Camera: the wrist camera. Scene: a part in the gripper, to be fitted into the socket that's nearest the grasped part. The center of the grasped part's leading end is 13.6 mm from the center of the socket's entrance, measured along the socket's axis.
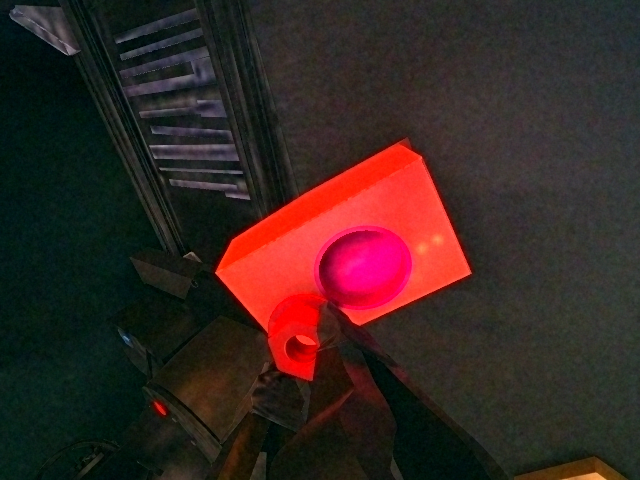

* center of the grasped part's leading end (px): (308, 331)
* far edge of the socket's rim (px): (365, 305)
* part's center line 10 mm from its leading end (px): (303, 345)
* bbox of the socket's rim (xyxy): [318, 230, 406, 306]
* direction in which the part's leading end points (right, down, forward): [0.17, -0.24, 0.95]
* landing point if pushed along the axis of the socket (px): (308, 310)
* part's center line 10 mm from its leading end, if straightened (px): (308, 349)
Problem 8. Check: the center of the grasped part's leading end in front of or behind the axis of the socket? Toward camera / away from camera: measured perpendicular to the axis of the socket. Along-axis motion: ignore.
behind
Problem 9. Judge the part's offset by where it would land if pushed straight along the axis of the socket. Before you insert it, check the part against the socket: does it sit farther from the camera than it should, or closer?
Farther
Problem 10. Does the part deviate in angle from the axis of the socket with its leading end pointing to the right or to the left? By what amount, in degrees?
10.0° right
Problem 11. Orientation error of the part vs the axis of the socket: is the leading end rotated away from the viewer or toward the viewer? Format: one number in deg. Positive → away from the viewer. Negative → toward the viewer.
12.9
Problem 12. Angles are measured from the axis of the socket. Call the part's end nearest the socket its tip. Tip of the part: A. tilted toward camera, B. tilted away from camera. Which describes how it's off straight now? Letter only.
B
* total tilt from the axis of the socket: 16.2°
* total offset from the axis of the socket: 31.6 mm
